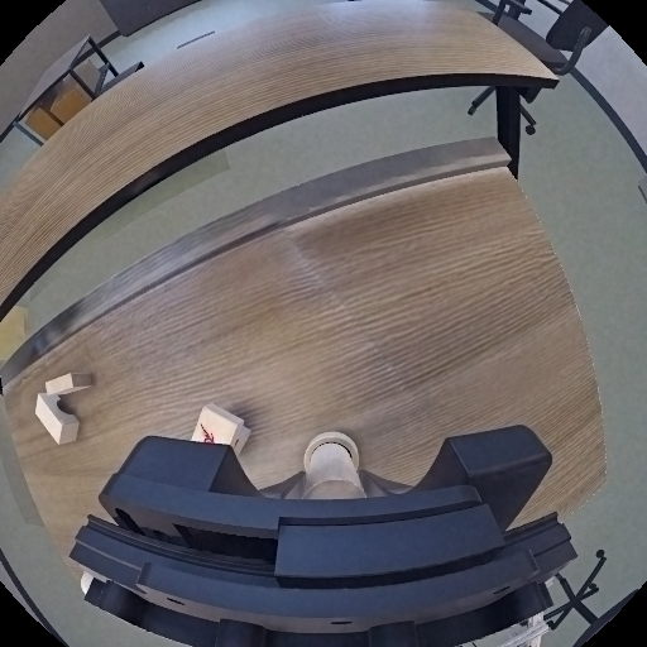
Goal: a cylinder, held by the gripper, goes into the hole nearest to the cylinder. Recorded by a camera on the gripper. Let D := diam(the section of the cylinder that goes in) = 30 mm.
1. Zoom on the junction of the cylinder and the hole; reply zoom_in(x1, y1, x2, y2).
zoom_in(250, 410, 410, 570)
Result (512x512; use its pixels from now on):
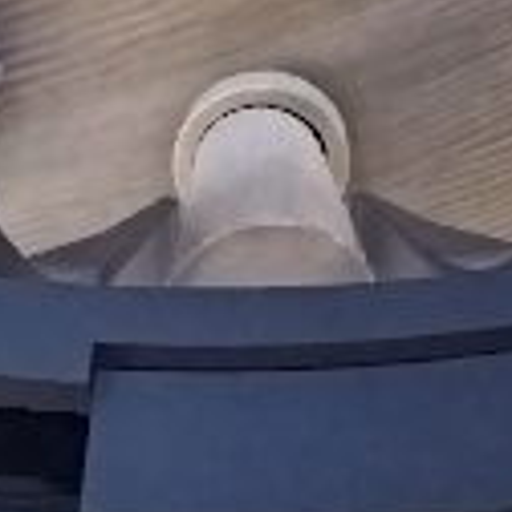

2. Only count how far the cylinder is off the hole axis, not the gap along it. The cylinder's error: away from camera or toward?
Toward the camera.

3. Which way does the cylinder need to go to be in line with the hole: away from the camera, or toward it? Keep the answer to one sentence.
It needs to go away from the camera.

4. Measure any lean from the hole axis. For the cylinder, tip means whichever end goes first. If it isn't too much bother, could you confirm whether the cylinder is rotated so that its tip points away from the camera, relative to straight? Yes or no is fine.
Yes

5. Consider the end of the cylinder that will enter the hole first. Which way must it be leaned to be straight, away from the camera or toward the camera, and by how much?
Toward the camera, 6.9°
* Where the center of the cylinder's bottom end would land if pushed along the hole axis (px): (259, 161)
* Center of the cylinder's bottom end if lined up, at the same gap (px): (260, 174)
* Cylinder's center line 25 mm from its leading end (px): (261, 196)
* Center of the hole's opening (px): (260, 168)

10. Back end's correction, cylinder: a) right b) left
b

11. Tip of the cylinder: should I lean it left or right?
Right.
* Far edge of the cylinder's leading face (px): (253, 226)
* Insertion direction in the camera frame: [0.06, 0.12, 0.99]
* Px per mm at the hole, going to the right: 4.2
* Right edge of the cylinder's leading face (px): (323, 172)
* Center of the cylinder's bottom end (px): (258, 168)
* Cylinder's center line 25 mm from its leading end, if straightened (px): (254, 209)
